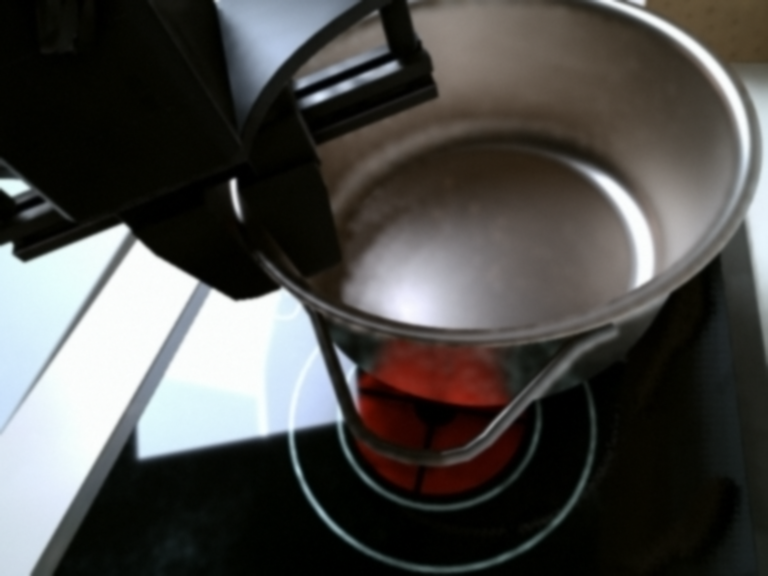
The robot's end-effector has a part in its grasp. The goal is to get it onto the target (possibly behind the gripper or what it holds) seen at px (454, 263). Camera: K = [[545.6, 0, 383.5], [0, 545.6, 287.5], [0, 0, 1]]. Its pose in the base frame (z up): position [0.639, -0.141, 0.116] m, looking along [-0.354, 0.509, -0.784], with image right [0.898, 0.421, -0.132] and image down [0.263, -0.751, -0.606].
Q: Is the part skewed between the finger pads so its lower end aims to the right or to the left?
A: Left
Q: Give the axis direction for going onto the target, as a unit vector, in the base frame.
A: [0.00, 0.00, -1.00]
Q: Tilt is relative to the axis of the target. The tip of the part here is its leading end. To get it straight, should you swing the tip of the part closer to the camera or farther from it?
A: closer
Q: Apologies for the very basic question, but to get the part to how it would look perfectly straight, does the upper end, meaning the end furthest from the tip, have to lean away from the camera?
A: Yes
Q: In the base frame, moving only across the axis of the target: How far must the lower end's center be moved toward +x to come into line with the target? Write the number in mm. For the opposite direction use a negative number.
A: -11.8
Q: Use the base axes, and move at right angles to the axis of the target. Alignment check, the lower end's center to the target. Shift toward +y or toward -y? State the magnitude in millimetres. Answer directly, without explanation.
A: 9.1 mm +y
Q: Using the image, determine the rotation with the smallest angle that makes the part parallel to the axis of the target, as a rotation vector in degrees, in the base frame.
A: [-4, 0, 0]
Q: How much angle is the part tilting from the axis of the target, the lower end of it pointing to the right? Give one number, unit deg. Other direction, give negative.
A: 1.5
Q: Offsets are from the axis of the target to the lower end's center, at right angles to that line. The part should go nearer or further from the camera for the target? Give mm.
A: Further, 12.7 mm.
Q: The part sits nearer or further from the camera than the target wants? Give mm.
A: Nearer, 12.7 mm.
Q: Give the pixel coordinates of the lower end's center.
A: [476, 251]
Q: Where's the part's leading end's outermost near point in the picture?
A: [483, 400]
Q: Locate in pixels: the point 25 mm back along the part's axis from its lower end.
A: [474, 197]
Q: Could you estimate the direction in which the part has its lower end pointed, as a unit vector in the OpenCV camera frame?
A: [0.16, 0.55, 0.82]
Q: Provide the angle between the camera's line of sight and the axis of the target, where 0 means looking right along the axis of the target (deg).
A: 39.9
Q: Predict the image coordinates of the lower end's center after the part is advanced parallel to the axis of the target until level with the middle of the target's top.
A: [476, 290]
